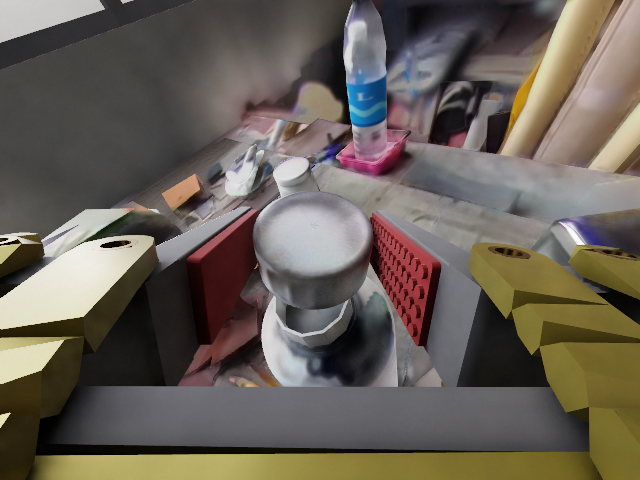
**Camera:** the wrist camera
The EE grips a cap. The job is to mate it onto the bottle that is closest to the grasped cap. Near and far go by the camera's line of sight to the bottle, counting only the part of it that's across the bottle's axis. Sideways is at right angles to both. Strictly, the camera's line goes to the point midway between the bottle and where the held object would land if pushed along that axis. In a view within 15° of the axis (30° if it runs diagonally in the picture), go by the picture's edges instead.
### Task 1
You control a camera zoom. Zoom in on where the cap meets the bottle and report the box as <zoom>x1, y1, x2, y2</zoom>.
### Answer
<zoom>220, 190, 410, 380</zoom>
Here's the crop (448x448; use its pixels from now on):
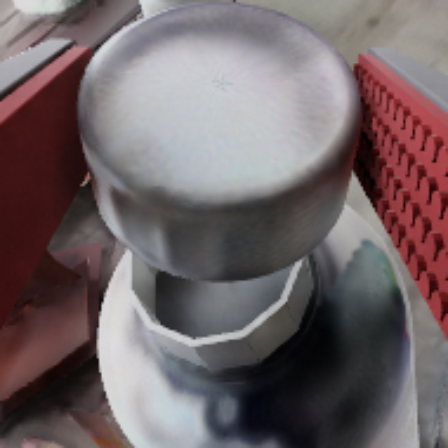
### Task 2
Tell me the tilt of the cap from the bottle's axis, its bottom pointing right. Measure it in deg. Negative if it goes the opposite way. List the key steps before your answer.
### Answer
Bottom at (221, 165)
20 mm back along its center line: (223, 93)
If it were straight, that would be at (192, 96)
The difference has a component of 28.8 px right
At about 6.03 px/mm, that's 28.8 / 6.03 = 4.8 mm
Its tail end leans asin(4.8 / 20) = 14° that way, so its bottom points left
Final answer: -14
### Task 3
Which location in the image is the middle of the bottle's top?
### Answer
(211, 251)
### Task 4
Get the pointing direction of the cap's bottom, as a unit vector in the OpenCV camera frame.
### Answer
[-0.03, 0.65, 0.76]
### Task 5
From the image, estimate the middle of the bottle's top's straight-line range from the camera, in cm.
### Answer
13.5 cm
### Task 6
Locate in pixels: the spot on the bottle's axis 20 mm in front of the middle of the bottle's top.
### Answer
(185, 205)
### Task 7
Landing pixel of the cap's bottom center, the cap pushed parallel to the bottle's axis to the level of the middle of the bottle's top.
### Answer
(251, 236)
